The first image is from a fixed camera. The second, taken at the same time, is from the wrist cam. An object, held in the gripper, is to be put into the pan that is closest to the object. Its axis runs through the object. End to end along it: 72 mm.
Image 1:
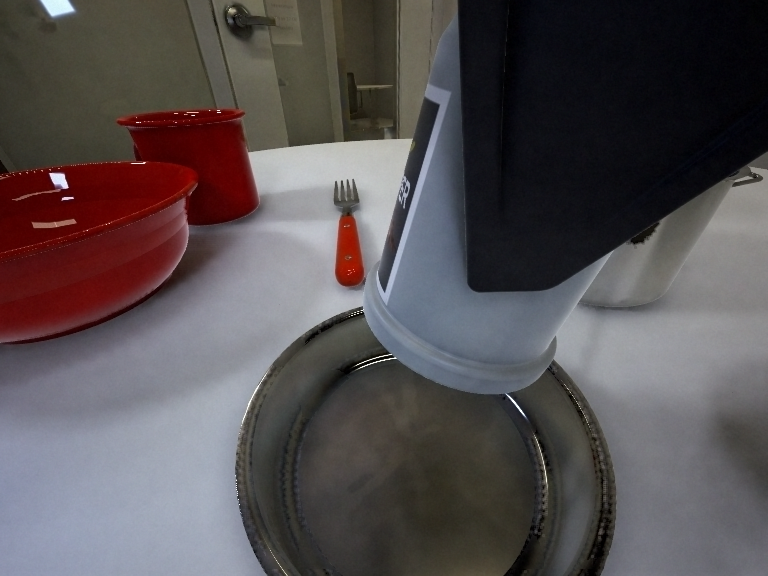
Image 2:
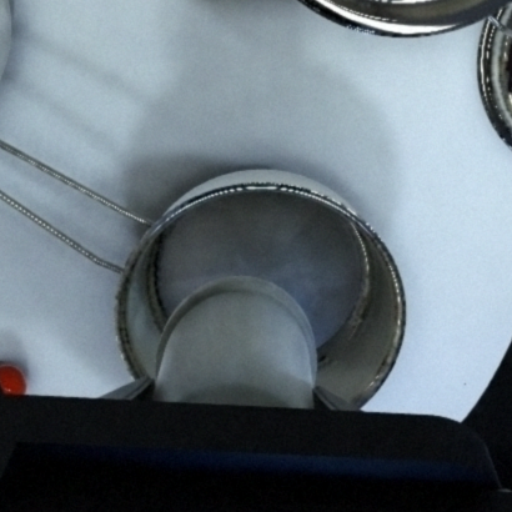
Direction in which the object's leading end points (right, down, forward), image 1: [-0.19, 0.78, 0.60]
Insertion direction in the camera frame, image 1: [0.02, 0.82, 0.57]
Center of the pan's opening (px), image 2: (260, 320)
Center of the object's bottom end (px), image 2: (236, 356)
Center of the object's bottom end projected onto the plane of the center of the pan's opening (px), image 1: (442, 385)
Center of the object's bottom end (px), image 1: (452, 316)
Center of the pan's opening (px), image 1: (416, 402)
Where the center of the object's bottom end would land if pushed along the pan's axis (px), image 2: (240, 299)
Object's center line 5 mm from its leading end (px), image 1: (458, 302)
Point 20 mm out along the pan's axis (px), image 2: (260, 362)
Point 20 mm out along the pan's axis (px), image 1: (419, 354)
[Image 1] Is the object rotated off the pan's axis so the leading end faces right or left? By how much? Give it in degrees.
Left, 13 deg
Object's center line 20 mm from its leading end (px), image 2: (235, 395)
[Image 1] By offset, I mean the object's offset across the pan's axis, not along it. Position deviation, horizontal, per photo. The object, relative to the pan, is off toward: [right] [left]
Right
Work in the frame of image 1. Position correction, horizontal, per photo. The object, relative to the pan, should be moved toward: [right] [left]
Left
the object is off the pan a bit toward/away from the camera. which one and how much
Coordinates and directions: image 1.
away, 7 mm
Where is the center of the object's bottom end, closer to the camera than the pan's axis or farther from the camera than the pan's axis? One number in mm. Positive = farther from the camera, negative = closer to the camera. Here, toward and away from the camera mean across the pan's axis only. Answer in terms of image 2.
-8
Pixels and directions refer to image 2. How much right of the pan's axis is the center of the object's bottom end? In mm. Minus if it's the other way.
-7
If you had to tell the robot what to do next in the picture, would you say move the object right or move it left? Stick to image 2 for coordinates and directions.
I'd say move it right.
